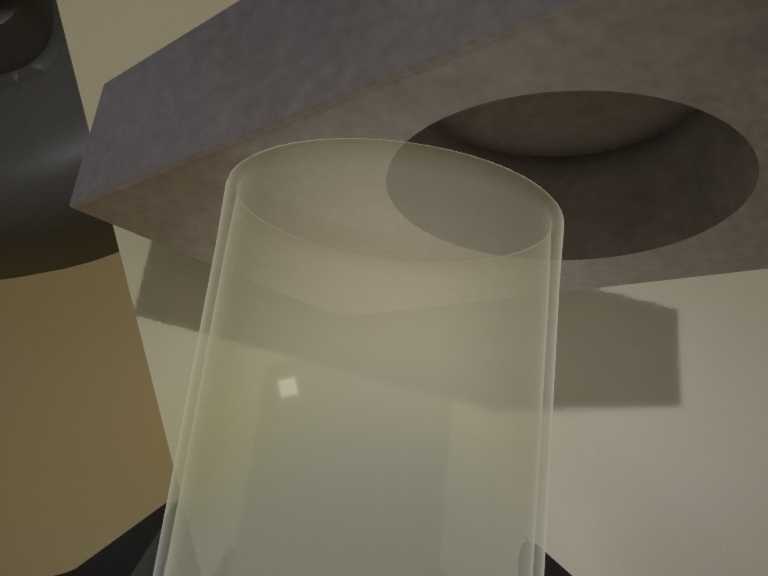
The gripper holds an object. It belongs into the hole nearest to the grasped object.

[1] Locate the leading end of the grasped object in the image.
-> [393, 215]
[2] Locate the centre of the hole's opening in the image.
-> [557, 197]
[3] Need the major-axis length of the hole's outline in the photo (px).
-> 372 px
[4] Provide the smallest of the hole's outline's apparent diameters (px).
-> 169 px
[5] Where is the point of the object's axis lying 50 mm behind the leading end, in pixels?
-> [360, 487]
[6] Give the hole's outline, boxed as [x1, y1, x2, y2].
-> [386, 90, 758, 260]
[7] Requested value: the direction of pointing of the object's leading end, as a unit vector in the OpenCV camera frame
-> [0.12, -0.96, 0.23]
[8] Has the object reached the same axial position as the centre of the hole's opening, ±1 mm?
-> No
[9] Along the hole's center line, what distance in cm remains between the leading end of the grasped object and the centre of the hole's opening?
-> 0.69 cm
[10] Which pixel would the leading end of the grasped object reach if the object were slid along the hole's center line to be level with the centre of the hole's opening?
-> [397, 182]
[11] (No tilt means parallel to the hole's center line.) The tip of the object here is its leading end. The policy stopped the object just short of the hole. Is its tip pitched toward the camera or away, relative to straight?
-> Its tip is pitched toward the camera.
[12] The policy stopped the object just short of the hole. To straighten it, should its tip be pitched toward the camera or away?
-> Its tip should be pitched away from the camera.
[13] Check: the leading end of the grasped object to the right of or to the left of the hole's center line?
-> Left
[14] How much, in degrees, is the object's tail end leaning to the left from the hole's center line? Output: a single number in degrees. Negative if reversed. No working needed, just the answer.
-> 1
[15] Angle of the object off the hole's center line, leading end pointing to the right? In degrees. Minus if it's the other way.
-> 1
